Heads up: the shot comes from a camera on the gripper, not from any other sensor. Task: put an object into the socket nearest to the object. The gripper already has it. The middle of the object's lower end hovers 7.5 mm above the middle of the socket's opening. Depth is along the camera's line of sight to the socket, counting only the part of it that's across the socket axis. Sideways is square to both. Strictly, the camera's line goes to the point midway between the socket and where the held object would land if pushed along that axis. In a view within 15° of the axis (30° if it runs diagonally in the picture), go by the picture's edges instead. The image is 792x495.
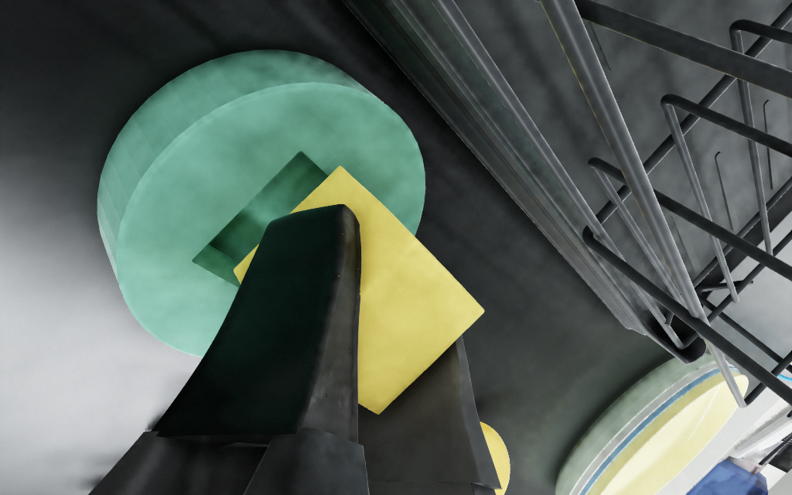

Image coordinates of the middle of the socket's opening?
(292, 239)
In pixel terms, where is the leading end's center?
(327, 251)
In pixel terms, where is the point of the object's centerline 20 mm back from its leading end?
(365, 298)
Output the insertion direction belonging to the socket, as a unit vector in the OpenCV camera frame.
[-0.52, -0.56, 0.64]
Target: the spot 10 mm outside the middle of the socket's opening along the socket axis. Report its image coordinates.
(309, 262)
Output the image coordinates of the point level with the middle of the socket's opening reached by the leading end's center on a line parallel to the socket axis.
(314, 235)
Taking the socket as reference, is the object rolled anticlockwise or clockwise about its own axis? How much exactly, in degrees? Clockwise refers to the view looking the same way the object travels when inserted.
Clockwise, 1°
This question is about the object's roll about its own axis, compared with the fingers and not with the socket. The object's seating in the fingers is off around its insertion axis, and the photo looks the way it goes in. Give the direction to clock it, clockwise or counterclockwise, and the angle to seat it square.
counterclockwise, 4°
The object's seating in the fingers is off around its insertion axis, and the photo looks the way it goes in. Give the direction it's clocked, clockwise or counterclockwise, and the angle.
clockwise, 4°
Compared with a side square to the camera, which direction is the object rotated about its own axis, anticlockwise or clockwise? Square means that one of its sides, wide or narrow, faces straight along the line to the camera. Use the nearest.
Anticlockwise
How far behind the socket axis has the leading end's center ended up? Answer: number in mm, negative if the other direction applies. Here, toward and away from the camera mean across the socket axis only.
3.4
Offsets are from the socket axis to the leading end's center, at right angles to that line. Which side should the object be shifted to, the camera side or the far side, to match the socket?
The camera side, 3.4 mm.
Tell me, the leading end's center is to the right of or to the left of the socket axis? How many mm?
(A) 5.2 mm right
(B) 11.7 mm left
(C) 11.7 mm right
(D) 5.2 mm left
A
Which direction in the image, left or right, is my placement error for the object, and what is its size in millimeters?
Right, 5.2 mm
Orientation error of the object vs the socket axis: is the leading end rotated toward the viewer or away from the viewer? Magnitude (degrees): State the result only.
Away, 3°
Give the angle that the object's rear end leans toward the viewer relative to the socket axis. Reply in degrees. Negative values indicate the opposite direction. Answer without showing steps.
3
